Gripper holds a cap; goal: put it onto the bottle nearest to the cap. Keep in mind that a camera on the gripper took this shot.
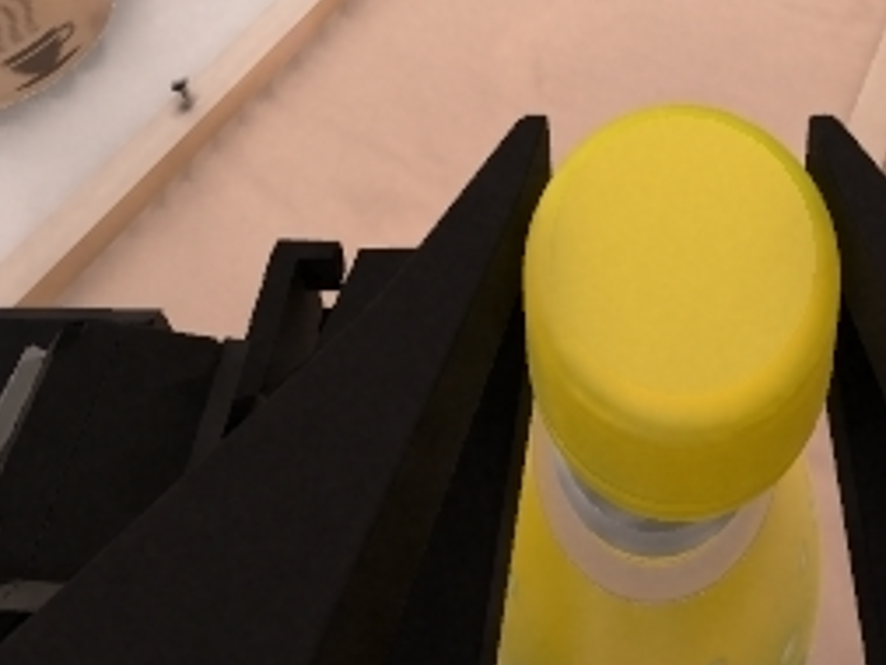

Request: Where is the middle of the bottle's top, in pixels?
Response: [656, 390]

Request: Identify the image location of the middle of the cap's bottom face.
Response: [680, 328]

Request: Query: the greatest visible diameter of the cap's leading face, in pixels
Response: 343

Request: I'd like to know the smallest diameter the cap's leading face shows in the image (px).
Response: 300

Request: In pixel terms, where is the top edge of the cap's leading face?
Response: [679, 181]

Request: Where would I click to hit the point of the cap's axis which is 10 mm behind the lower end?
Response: [681, 280]

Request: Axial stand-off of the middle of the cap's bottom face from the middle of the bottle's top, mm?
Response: Hard to tell when looking along the axis: roughly 13 to 28 mm. A side view would settle it.

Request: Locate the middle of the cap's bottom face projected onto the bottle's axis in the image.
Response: [655, 328]

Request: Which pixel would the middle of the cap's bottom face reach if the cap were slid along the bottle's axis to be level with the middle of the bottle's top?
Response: [677, 390]

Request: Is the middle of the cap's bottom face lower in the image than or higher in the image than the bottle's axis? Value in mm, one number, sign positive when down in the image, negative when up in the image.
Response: 0.0

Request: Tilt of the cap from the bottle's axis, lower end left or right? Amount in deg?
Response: 0°

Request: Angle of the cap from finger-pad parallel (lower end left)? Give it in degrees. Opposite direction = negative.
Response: 0

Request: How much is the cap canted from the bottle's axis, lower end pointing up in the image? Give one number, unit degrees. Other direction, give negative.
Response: -6

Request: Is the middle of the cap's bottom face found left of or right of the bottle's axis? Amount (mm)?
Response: 2.6 mm right

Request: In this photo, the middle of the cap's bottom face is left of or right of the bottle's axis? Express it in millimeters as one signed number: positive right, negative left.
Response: +2.6
